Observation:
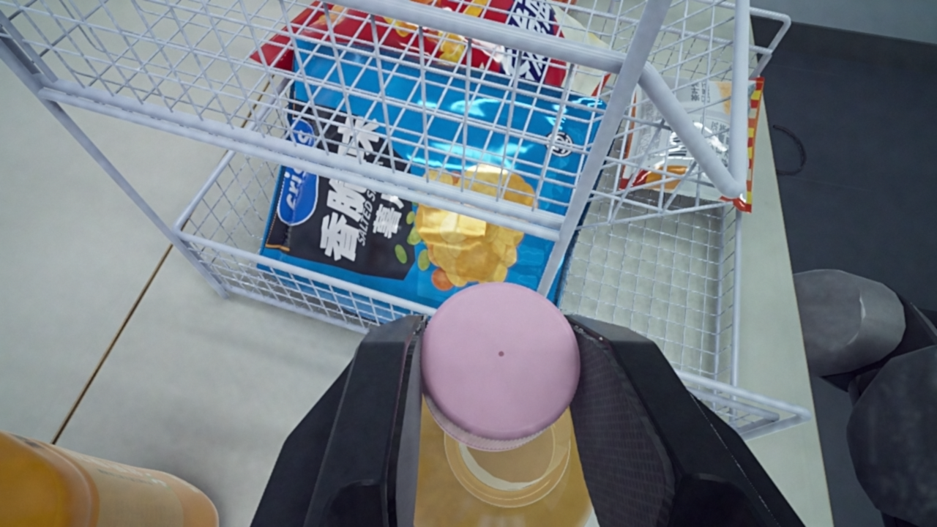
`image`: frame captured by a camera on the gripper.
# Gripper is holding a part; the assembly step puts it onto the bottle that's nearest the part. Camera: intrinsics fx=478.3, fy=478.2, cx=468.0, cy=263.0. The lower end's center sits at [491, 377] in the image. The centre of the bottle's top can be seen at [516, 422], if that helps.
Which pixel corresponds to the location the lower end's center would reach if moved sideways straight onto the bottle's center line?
[522, 413]

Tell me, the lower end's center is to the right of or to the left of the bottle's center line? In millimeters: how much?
Left, 5.9 mm

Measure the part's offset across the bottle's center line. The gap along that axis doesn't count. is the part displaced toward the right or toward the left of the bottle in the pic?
toward the left

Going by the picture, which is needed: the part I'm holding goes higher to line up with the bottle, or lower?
lower

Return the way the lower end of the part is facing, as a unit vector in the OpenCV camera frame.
[-0.05, 0.44, 0.90]

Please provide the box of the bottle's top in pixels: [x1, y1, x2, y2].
[460, 369, 571, 483]

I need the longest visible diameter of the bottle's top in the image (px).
116 px

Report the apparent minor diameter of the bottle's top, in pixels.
107 px

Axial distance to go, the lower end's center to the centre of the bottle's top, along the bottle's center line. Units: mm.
Can't tell exactly from nearly end-on: probably 3 to 15 mm. A side view would settle it.

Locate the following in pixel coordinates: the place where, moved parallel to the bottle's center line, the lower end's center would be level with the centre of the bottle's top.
[488, 388]

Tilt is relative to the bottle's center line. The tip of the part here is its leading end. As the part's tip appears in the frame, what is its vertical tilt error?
Tip tilted up

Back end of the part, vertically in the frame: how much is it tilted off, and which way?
4°, down
